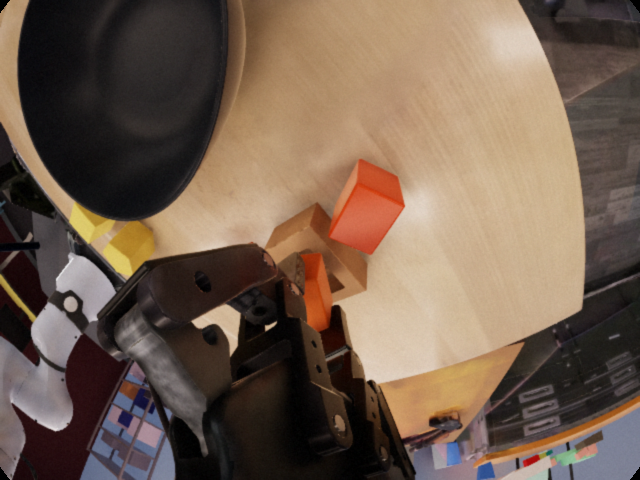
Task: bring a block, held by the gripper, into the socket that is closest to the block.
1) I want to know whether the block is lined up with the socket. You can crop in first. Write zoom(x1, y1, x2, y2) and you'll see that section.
zoom(270, 210, 420, 360)
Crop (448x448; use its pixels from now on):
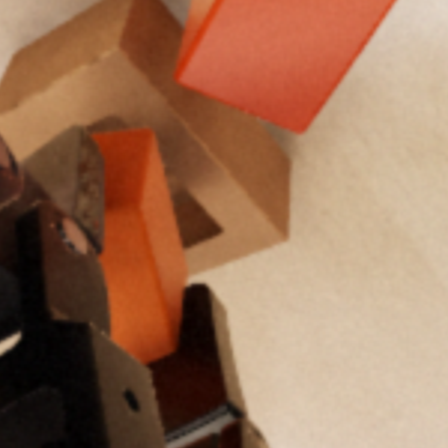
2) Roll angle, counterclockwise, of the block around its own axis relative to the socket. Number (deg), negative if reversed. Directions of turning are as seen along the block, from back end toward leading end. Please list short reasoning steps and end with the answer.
Across its leading end, its midline runs from [81, 213] to [172, 202]
Matched to the socket, that would run from [89, 228] to [164, 187]
So it's rolled about 24° clockwise
Final answer: -24
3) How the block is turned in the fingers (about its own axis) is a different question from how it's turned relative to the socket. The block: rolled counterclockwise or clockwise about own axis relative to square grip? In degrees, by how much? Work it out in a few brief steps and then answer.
Across its leading end, its midline runs from [81, 213] to [172, 202]
Square in the fingers, that would run from [88, 226] to [166, 188]
So it's rolled about 21° clockwise
Final answer: Clockwise, 21 deg
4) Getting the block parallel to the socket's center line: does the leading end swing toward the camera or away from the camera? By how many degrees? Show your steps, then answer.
Leading end at [126, 208]
20 mm back along its center line: [113, 269]
If it were straight, that would be at [107, 283]
The difference has a component of 13.2 px toward the camera
At about 3.28 px/mm, that's 13.2 / 3.28 = 4.0 mm
Its back end leans asin(4.0 / 20) = 12° that way, so its leading end points away from the camera
Final answer: Toward, 12 deg
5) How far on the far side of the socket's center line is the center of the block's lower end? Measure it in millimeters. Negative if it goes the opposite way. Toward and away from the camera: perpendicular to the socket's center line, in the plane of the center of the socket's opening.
-8.5
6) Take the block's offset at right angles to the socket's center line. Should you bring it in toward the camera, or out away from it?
Out away from it
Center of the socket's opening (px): [131, 194]
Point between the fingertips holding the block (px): [117, 236]
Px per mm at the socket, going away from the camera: 3.1
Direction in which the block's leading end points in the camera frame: [0.10, -0.44, 0.89]
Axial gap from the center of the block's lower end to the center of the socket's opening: 12.3 mm
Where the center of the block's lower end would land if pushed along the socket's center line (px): [136, 167]
